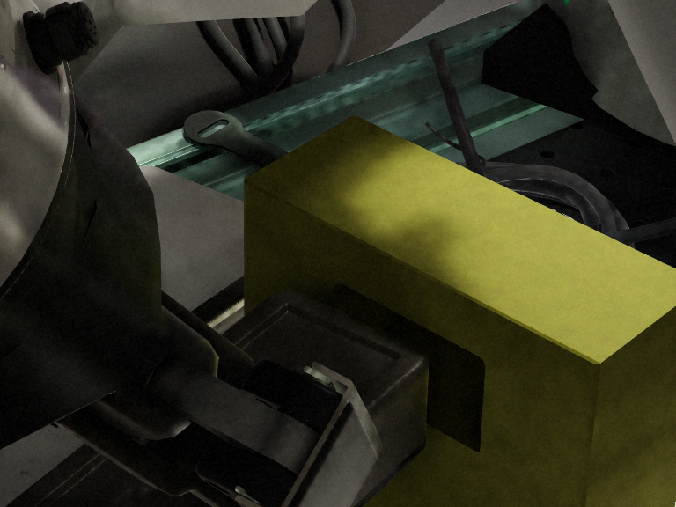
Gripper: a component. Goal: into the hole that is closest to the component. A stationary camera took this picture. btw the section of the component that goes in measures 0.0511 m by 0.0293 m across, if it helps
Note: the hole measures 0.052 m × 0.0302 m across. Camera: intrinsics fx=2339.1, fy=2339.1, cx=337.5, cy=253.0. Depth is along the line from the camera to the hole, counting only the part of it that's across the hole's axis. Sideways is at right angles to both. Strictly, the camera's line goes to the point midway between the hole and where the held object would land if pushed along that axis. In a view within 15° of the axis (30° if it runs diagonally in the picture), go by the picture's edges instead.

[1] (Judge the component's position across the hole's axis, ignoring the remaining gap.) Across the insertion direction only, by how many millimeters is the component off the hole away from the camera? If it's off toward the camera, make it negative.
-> +9.6 mm
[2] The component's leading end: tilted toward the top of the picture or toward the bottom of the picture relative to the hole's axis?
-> Up
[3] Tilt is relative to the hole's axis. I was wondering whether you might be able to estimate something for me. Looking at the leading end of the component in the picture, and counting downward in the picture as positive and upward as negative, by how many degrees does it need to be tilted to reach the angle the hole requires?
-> +5°
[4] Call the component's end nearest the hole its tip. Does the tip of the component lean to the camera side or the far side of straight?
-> It leans to the far side, by 2°.
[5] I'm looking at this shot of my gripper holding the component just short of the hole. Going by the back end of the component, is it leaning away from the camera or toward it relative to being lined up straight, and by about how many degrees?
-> Toward the camera, 2°
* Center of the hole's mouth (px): (404, 364)
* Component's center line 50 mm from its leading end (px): (240, 460)
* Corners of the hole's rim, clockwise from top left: (330, 277), (486, 360), (479, 453), (328, 368)
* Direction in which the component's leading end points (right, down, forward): [0.59, -0.48, 0.65]
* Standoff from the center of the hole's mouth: 3.8 mm
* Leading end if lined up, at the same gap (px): (395, 371)
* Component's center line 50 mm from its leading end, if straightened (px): (226, 448)
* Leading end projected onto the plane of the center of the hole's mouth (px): (368, 352)
